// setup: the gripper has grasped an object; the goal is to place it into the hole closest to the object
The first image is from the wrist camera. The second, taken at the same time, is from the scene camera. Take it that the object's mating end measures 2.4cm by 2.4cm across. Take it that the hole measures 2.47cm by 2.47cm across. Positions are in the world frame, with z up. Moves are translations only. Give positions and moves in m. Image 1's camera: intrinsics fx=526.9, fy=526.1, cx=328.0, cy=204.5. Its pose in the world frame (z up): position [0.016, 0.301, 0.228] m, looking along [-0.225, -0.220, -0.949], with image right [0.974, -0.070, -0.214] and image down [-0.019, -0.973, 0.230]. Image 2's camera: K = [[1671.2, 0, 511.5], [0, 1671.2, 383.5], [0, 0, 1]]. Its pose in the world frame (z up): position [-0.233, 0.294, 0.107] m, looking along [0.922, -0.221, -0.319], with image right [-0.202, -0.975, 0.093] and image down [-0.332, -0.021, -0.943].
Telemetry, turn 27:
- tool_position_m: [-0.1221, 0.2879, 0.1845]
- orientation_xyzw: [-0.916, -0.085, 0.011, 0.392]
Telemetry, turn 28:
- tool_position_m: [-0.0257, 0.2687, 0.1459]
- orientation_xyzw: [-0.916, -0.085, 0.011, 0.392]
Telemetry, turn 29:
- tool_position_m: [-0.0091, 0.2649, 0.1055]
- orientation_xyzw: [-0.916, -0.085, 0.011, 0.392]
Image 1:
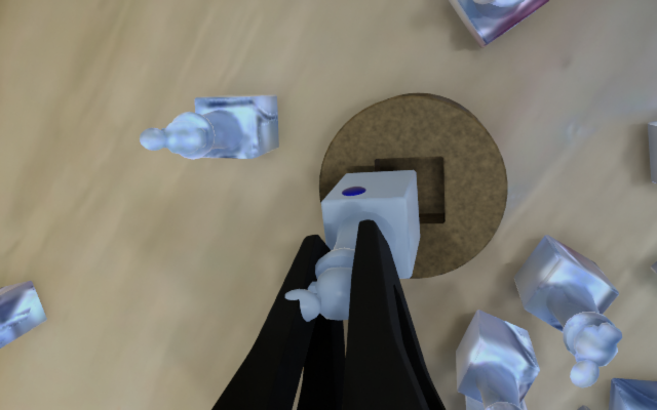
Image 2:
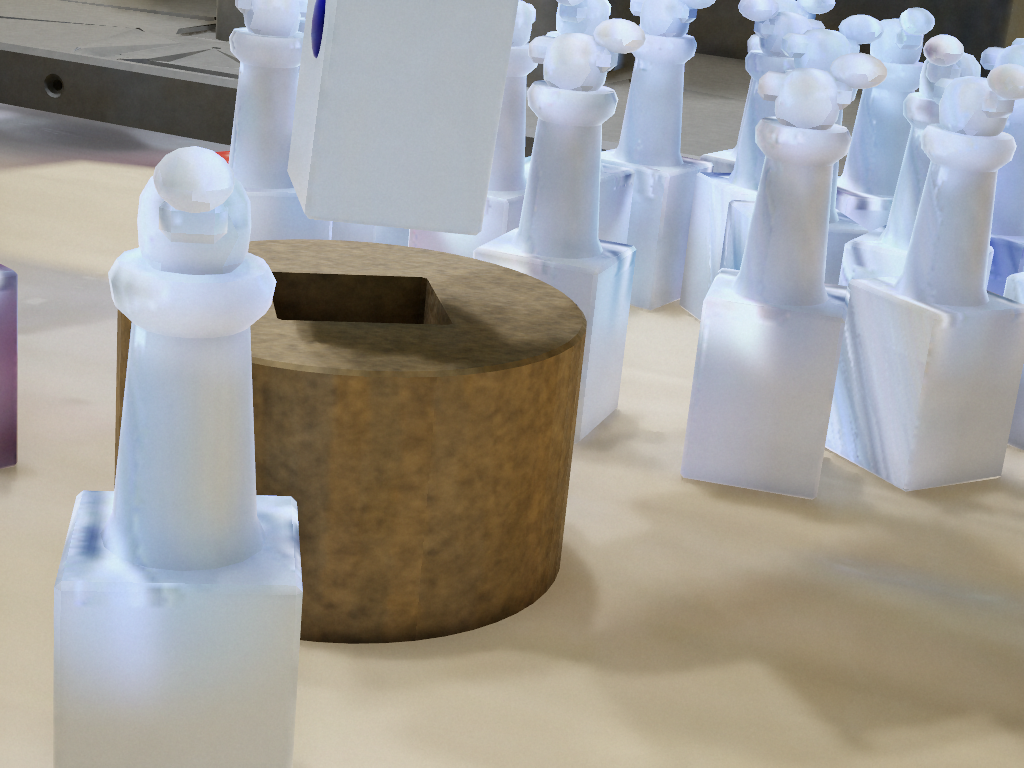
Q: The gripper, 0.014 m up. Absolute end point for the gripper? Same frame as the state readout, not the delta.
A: [-0.0091, 0.2649, 0.1195]

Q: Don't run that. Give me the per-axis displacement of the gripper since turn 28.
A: [0.0166, -0.0038, -0.0404]

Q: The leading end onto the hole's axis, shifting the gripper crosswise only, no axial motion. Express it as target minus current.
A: [0.0081, 0.0015, 0.0000]
